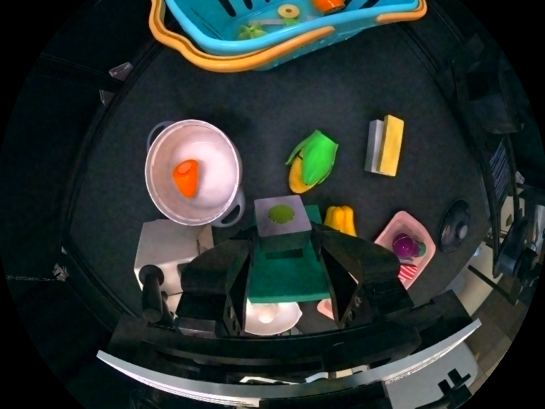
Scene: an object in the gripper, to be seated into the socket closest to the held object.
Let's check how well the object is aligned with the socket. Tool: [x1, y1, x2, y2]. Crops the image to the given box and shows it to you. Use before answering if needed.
[230, 200, 360, 330]
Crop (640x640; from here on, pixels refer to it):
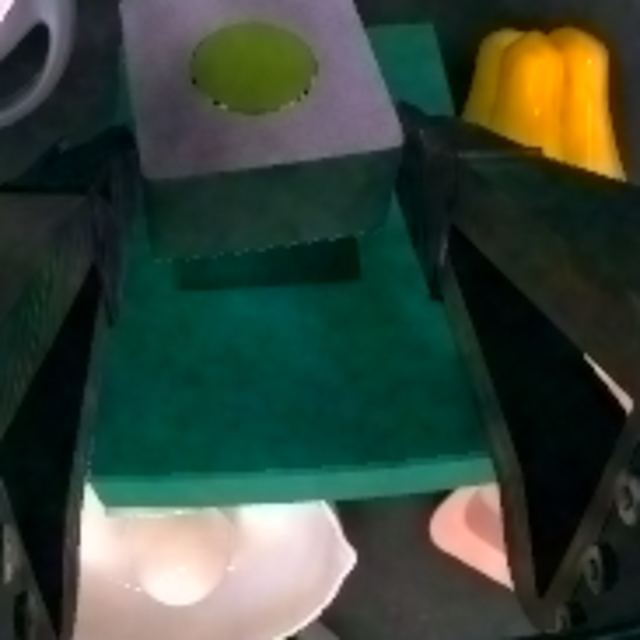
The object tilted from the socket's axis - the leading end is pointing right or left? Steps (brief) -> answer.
Leading end at [250, 155]
20 mm back along its center line: [253, 71]
If it were straight, that would be at [243, 70]
The difference has a component of 9.9 px right
At about 6.79 px/mm, that's 9.9 / 6.79 = 1.5 mm
Its back end leans asin(1.5 / 20) = 4° that way, so its leading end points left
Final answer: Left
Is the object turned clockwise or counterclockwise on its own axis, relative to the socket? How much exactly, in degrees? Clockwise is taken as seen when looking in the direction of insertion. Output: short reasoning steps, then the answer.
Across its leading end, its midline runs from [138, 170] to [359, 140]
Matched to the socket, that would run from [138, 157] to [362, 153]
So it's rolled about 8° counterclockwise
Final answer: Counterclockwise, 8°
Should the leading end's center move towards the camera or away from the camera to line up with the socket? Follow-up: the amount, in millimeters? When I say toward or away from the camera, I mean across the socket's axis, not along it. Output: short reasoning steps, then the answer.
Leading end at [250, 155], socket at [266, 206]
Gap along the axis ≈ 35.0 mm
Pushed straight in, it lands at [260, 269]
Its miss has a component of 61.8 px towards the camera
Scale that way ≈ 4.19 px/mm
Offset = 61.8 / 4.19 = 14.7 mm
Final answer: Away, 14.7 mm
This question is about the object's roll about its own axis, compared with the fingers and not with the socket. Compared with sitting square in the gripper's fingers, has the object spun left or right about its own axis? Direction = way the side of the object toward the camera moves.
Right
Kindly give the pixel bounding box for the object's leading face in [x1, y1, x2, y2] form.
[128, 61, 389, 266]
